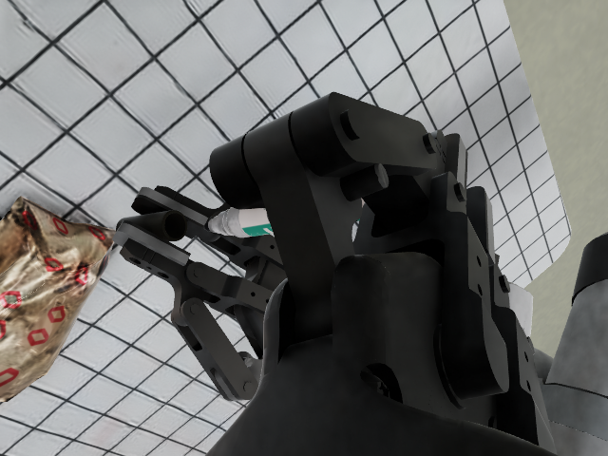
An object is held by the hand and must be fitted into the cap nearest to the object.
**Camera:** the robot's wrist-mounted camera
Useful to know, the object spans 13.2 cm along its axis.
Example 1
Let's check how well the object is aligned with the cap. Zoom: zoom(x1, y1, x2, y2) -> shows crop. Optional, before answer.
zoom(140, 160, 260, 280)
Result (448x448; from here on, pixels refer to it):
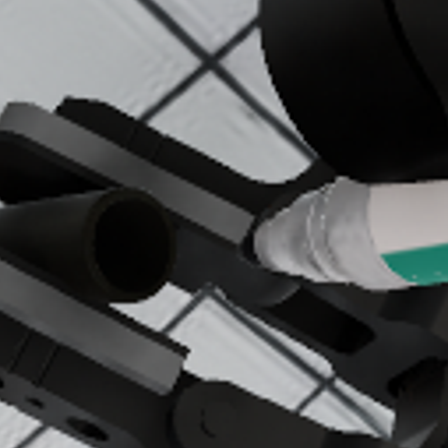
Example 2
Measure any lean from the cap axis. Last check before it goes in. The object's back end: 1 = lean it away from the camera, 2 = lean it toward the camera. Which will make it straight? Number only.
1
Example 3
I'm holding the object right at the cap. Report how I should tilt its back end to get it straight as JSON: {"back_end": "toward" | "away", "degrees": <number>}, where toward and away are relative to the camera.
{"back_end": "away", "degrees": 5}
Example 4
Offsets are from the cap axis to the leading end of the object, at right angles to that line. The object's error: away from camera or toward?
Away from the camera.
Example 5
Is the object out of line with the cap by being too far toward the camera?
No
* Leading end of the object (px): (238, 251)
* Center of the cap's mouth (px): (132, 245)
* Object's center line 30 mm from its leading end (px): (382, 225)
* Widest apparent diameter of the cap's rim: 95 px
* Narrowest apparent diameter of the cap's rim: 76 px
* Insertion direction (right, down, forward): [-0.77, 0.05, 0.64]
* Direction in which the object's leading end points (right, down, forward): [-0.71, 0.11, 0.70]
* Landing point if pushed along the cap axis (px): (151, 258)
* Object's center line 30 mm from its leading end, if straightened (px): (399, 238)
